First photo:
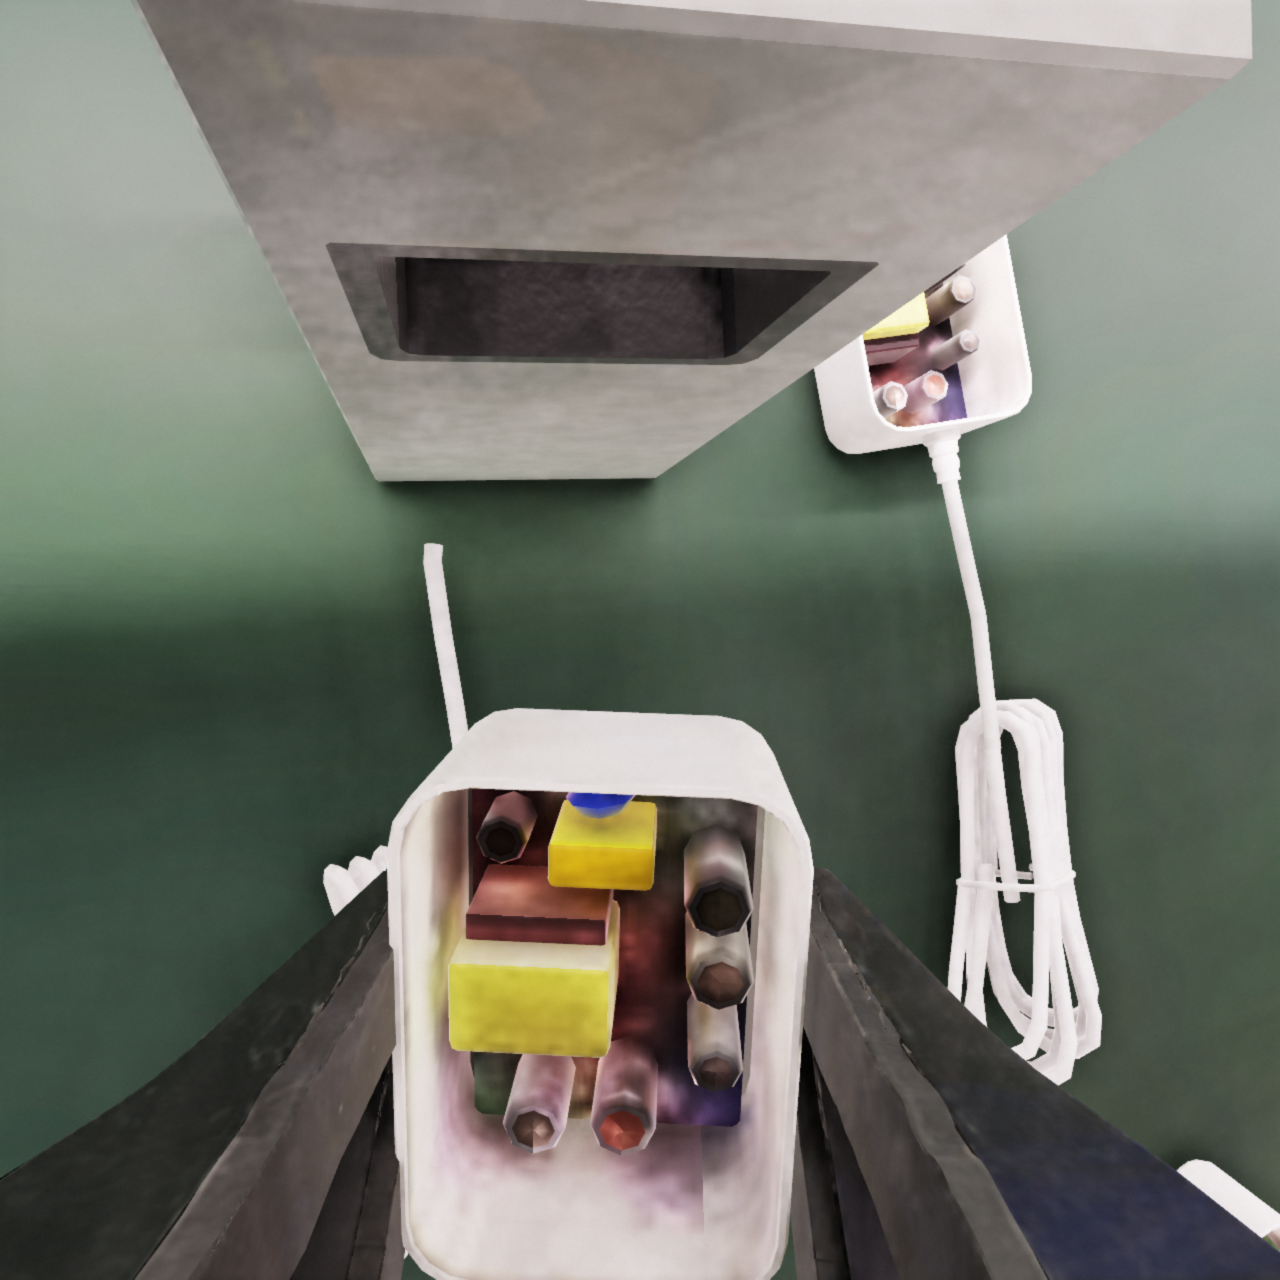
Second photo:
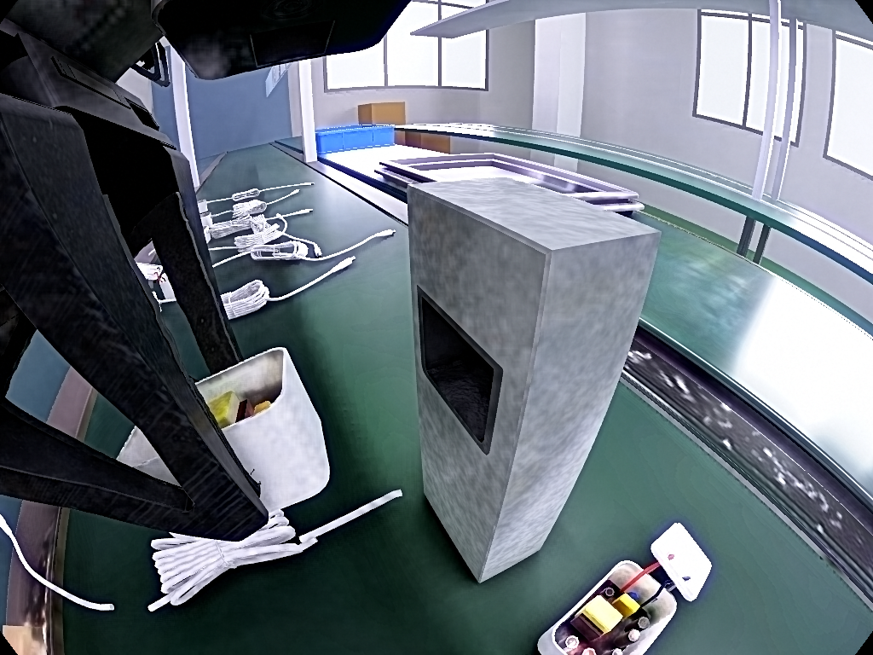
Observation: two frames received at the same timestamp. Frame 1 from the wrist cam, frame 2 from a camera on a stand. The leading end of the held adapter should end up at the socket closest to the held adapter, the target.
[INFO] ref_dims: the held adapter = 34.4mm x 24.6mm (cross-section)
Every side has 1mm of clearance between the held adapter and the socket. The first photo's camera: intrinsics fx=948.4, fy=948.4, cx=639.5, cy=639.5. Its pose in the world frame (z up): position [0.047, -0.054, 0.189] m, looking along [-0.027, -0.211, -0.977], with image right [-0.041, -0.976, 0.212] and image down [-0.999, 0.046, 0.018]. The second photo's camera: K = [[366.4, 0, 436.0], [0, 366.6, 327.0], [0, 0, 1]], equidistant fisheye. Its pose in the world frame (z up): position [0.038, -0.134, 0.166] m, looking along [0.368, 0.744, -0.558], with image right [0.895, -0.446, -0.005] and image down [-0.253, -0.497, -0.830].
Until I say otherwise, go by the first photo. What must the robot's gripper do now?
Tilt the held adapter's back end 4° to the right and 10° nearer to the camera, pivoting on its leading end. Roll it 14° clockwise, as seen from its back end. Move the held adapter 1.9 mm further from the camera. Then push it straight in.

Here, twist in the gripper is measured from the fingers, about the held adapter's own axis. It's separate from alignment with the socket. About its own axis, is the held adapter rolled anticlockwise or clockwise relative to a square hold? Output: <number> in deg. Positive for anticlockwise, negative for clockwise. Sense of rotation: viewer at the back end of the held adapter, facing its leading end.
3
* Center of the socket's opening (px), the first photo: [589, 317]
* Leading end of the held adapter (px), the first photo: [610, 735]
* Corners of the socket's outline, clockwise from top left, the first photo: [374, 256], [833, 271], [736, 359], [394, 354]
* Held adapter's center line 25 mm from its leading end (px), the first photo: [605, 984]
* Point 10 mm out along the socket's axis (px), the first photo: [593, 427]
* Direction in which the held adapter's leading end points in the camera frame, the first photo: [0.03, -0.98, -0.20]
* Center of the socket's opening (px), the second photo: [451, 369]
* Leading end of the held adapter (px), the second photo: [308, 408]
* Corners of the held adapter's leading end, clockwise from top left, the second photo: [287, 344], [324, 416], [337, 481], [286, 395]
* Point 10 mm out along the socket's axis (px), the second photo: [417, 380]
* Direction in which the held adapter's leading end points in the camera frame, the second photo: [0.89, -0.39, 0.24]
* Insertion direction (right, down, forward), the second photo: [0.89, -0.25, 0.37]
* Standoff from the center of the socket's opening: 38.3 mm
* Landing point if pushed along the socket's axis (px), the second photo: [452, 363]
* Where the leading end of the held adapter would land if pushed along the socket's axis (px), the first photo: [593, 310]

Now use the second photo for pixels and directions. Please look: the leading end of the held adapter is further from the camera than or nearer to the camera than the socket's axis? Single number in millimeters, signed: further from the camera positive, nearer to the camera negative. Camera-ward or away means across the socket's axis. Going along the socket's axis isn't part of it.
-1.4

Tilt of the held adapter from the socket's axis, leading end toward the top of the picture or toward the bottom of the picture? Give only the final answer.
Up

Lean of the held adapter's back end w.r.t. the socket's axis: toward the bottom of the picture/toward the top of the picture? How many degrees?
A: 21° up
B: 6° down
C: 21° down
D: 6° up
B

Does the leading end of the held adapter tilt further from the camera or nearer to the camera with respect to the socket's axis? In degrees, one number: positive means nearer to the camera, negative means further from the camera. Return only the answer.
9

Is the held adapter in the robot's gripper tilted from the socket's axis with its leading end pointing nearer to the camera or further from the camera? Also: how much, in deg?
9° nearer
